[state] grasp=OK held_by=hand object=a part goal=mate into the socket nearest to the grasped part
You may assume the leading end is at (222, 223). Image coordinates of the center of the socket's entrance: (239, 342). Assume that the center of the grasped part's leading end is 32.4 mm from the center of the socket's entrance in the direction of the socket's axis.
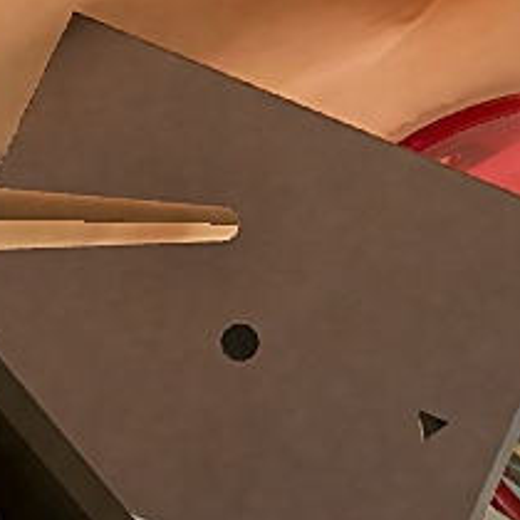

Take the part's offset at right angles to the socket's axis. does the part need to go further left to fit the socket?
yes
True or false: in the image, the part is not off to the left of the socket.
True
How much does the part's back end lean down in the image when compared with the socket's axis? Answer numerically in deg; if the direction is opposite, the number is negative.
13
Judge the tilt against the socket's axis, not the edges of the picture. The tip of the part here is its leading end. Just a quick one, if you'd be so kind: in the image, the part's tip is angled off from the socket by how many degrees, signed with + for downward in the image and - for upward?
-13°
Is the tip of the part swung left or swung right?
It's swung right.
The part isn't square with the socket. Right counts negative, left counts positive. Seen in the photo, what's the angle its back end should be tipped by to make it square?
-6°
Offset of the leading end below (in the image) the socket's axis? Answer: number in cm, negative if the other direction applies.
-0.81
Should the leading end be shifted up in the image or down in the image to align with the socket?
down
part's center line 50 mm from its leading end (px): (95, 220)
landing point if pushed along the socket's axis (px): (254, 282)
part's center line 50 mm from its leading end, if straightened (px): (152, 91)
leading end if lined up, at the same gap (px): (206, 292)
